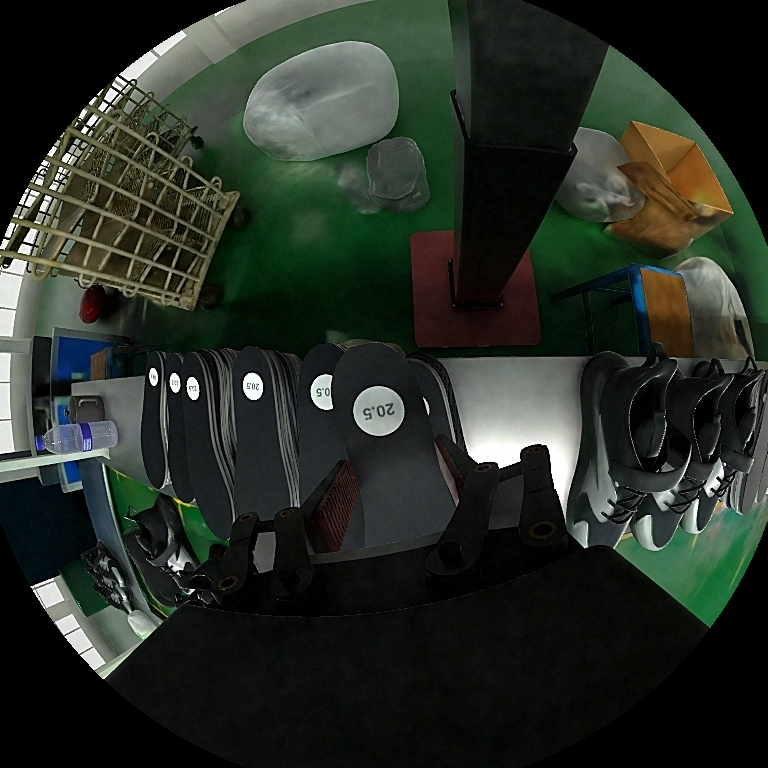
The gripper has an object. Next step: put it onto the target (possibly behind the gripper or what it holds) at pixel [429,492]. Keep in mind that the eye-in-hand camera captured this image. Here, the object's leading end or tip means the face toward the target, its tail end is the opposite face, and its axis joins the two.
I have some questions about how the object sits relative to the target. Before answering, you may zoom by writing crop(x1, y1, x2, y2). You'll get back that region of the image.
crop(170, 220, 620, 670)
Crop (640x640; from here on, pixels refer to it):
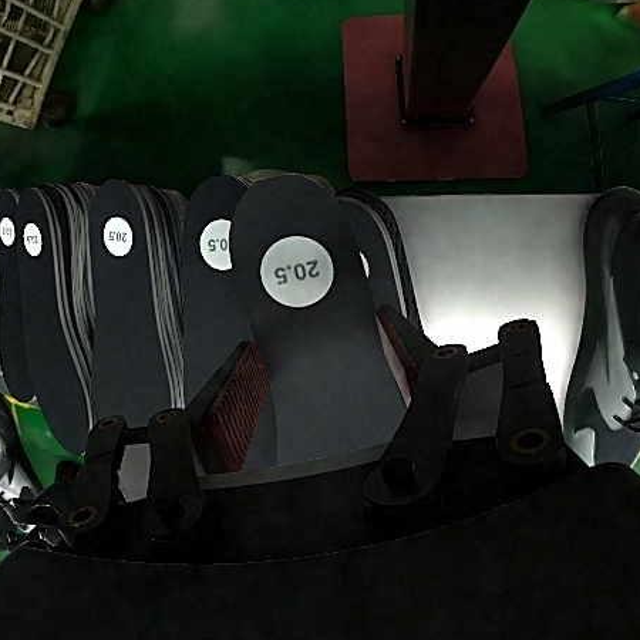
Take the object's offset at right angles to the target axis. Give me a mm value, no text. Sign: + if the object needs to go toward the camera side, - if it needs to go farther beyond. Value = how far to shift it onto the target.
-5
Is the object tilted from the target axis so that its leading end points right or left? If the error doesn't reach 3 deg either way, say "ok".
Left
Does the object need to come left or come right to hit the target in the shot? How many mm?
Right, 12 mm
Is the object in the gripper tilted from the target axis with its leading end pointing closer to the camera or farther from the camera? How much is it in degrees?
Closer, 9 deg
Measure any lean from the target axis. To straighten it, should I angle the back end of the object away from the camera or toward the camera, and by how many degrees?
Toward the camera, 9 degrees
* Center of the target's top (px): (369, 387)
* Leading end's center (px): (339, 409)
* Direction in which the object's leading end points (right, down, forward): [0.01, -0.18, 0.98]
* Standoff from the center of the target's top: 4.9 cm
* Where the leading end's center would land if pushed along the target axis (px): (350, 375)
